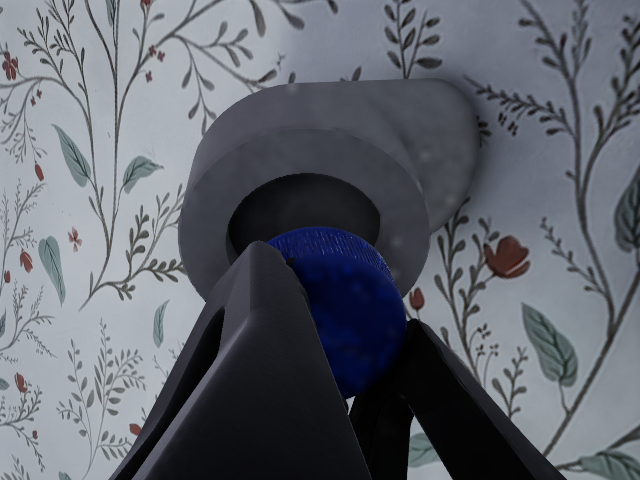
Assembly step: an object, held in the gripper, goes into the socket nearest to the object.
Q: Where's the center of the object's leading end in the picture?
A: (313, 301)
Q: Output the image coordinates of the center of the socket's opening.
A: (305, 245)
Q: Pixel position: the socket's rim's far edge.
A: (310, 308)
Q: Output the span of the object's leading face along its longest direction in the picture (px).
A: 164 px
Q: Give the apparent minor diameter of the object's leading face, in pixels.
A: 141 px
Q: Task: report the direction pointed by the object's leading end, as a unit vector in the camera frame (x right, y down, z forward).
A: [-0.15, -0.40, 0.90]
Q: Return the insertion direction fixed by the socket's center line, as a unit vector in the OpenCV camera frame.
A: [-0.06, -0.53, 0.85]
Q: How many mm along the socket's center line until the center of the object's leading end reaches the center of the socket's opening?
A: 14.8 mm
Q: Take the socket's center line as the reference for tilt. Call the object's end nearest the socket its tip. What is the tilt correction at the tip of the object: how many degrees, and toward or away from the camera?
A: 8° toward the camera
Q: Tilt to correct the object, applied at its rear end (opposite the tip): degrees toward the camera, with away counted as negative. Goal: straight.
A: -8°
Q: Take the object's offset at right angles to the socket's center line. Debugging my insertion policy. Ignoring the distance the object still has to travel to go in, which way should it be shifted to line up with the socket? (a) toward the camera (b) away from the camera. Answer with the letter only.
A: a
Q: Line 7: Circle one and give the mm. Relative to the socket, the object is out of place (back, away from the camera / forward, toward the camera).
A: Back, away from the camera, 3.1 mm
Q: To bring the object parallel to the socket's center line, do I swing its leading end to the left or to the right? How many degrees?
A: Right, 6°
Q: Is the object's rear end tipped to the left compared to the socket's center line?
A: No
